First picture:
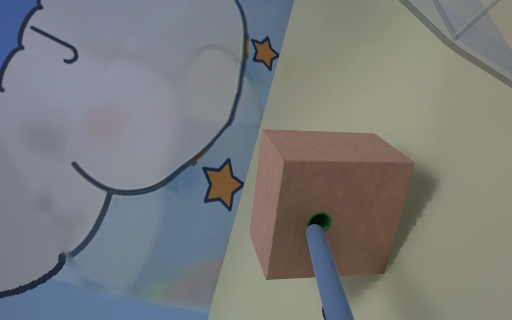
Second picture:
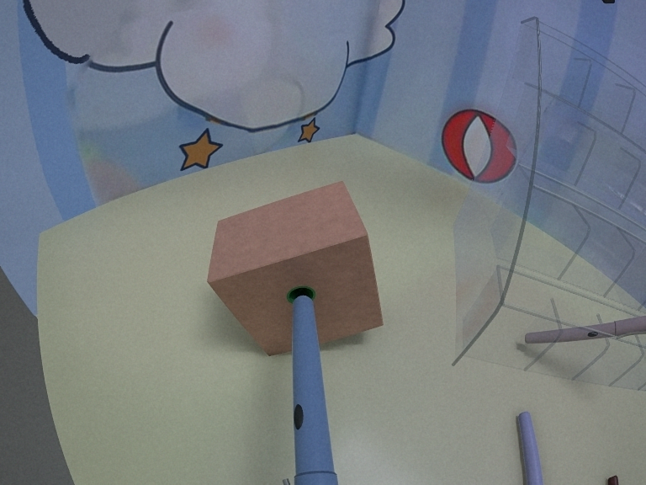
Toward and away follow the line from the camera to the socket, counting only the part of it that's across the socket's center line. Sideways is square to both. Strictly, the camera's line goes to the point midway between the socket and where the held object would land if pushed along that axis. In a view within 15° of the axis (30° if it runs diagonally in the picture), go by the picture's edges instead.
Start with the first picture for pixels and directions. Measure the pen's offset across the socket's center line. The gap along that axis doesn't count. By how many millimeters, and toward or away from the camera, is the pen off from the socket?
6 mm toward the camera.
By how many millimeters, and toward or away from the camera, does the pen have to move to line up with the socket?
6 mm away from the camera.
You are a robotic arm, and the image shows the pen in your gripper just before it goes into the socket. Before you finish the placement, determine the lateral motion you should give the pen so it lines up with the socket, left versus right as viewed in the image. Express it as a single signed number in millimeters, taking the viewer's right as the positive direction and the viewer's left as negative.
+5 mm
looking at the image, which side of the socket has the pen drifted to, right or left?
left
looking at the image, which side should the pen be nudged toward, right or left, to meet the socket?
right
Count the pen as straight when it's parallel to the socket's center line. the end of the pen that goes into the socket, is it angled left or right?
right
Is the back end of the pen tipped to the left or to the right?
left
